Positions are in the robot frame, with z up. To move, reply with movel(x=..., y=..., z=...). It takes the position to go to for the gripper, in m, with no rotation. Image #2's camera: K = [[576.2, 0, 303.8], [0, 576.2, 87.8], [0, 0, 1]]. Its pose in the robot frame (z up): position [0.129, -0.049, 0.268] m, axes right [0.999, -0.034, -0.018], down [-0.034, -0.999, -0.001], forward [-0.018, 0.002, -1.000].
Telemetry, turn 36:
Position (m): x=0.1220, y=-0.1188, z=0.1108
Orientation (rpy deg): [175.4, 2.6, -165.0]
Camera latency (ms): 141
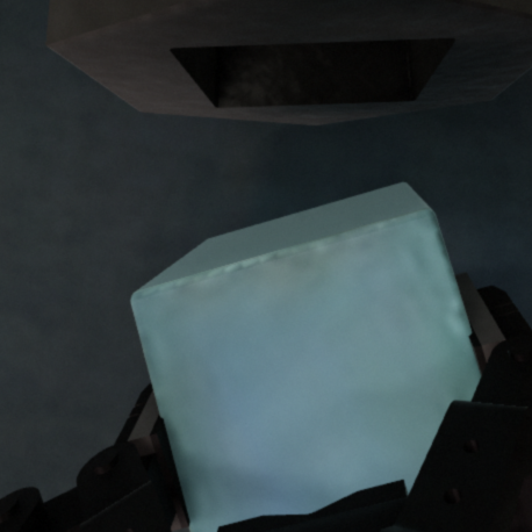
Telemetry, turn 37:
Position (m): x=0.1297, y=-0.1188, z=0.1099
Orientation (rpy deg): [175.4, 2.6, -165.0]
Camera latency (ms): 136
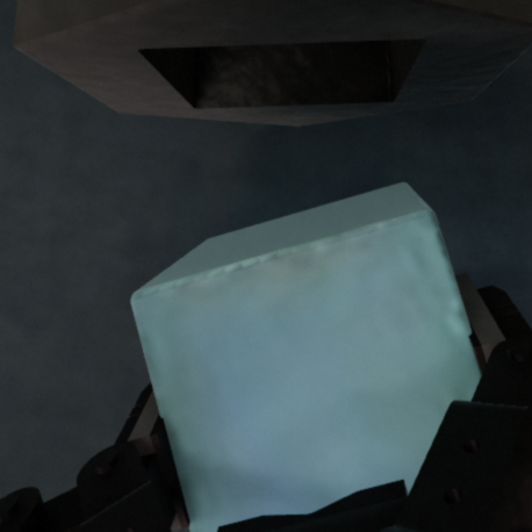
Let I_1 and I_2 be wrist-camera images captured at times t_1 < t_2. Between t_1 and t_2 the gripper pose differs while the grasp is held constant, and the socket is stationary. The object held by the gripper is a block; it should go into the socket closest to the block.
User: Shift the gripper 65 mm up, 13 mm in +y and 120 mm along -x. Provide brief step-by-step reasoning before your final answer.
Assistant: Now at x=0.1297, y=-0.1188, z=0.1099
Move by x=-0.1200, y=0.0130, z=0.0650
x: 0.1297 - 0.1200 = 0.0097
y: -0.1188 + 0.0130 = -0.1058
z: 0.1099 + 0.0650 = 0.1749
Answer: movel(x=0.0097, y=-0.1058, z=0.1749)
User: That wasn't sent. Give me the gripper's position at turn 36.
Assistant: x=0.1220, y=-0.1188, z=0.1108
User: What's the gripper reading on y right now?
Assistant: -0.1188
